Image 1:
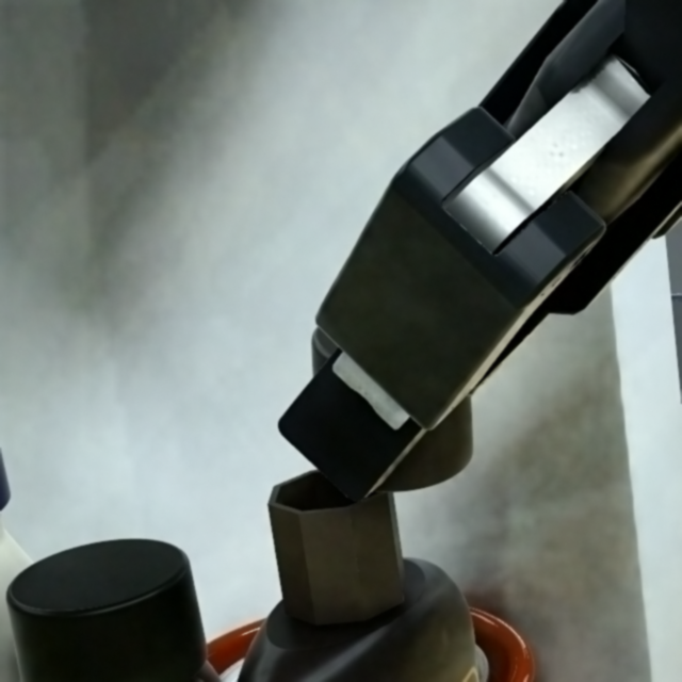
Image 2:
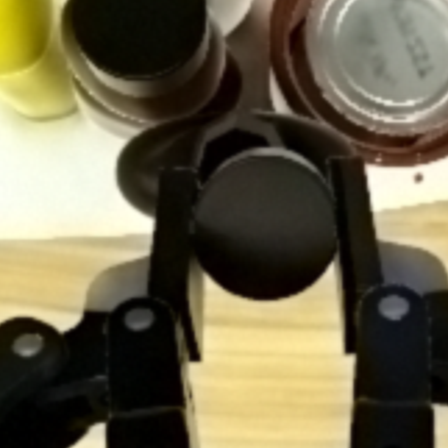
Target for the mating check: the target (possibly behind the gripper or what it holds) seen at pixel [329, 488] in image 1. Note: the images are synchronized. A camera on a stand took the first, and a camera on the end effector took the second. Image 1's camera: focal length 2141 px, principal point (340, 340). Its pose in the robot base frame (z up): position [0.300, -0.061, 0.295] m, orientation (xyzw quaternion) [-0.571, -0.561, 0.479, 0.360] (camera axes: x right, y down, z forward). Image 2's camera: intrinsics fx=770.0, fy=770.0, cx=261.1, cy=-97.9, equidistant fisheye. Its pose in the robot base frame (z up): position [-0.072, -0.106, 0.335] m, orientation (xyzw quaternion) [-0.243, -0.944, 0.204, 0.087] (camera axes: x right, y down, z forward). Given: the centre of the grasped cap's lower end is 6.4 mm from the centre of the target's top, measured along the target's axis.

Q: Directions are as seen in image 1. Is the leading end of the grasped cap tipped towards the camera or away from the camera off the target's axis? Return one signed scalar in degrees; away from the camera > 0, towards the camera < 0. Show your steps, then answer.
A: Leading end at (395, 454)
10 mm back along its center line: (392, 408)
If it were straight, that would be at (387, 405)
The difference has a component of 2.6 px towards the camera
At about 1.65 px/mm, that's 2.6 / 1.65 = 1.6 mm
Its tail end leans asin(1.6 / 10) = 9° that way, so its leading end points away from the camera
Final answer: 9
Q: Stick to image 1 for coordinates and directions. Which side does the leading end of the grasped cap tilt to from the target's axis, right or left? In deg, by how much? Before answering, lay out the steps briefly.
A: Leading end at (395, 454)
10 mm back along its center line: (392, 408)
If it were straight, that would be at (387, 405)
The difference has a component of 3.6 px right
At about 5.24 px/mm, that's 3.6 / 5.24 = 0.7 mm
Its tail end leans asin(0.7 / 10) = 4° that way, so its leading end points left
Final answer: Left, 4°
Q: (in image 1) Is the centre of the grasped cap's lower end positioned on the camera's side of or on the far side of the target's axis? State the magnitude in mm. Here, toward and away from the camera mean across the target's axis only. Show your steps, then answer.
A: Leading end at (395, 454), target at (329, 488)
Gap along the axis ≈ 6.4 mm
Pushed straight on, it lands at (399, 485)
Its miss has a component of 7.0 px towards the camera
Scale that way ≈ 1.79 px/mm
Offset = 7.0 / 1.79 = 3.9 mm
Final answer: Camera's side, 3.9 mm
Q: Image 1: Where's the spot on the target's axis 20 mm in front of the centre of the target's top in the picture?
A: (314, 392)
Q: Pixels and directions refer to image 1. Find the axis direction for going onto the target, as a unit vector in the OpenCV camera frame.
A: [0.14, 0.95, 0.28]
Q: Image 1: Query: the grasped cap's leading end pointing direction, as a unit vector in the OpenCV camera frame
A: [0.07, 0.90, 0.43]
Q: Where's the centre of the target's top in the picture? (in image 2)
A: (243, 159)
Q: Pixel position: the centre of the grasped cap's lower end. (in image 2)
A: (266, 212)
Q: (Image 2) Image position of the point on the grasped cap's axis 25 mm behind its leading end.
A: (265, 226)
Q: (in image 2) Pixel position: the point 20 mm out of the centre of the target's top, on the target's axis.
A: (247, 149)
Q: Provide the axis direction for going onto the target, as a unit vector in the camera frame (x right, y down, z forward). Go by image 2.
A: [-0.07, 0.43, 0.90]
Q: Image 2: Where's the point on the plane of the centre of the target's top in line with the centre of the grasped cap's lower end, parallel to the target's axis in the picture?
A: (264, 213)
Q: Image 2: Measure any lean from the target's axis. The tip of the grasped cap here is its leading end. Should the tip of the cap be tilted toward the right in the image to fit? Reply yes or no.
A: no
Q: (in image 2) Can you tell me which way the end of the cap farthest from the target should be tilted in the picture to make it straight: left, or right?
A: Right
